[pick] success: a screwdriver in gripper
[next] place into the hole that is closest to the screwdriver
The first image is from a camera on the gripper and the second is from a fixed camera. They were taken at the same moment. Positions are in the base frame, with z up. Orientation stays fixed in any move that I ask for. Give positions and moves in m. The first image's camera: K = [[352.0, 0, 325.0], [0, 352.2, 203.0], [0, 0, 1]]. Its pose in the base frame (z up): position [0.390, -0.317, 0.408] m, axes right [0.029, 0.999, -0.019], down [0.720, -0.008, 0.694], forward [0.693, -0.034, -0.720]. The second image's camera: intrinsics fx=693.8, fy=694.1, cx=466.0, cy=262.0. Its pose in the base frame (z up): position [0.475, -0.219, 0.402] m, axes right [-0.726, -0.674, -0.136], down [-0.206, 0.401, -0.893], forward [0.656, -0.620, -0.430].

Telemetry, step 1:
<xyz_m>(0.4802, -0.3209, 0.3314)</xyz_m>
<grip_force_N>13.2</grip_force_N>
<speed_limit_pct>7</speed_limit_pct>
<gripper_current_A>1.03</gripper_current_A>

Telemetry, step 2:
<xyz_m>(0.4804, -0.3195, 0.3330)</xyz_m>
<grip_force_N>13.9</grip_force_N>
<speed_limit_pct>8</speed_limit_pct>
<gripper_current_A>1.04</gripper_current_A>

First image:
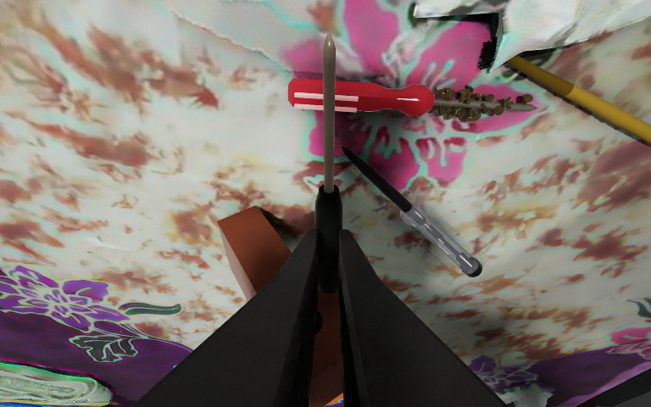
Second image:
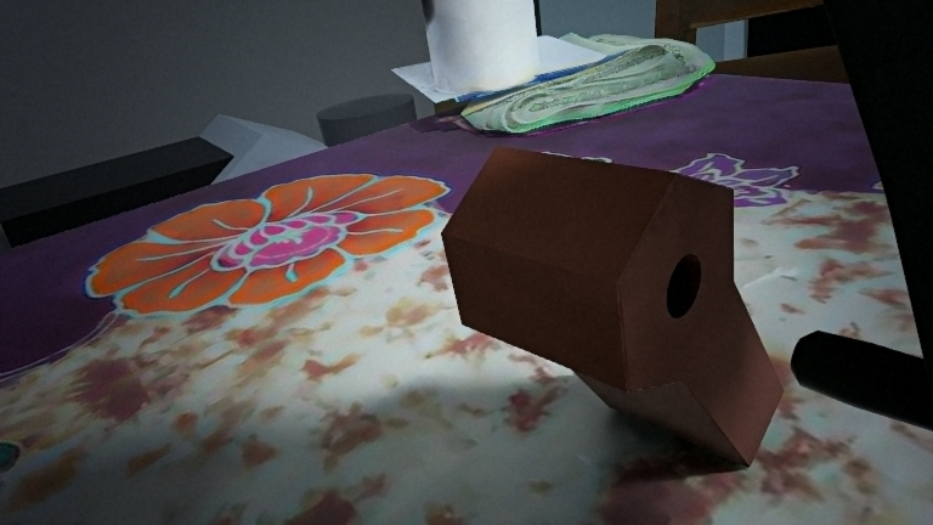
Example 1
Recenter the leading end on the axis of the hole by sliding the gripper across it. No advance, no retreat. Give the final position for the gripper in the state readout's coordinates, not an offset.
(0.4801, -0.3280, 0.3347)

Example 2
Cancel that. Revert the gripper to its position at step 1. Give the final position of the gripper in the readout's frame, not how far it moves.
(0.4802, -0.3209, 0.3314)
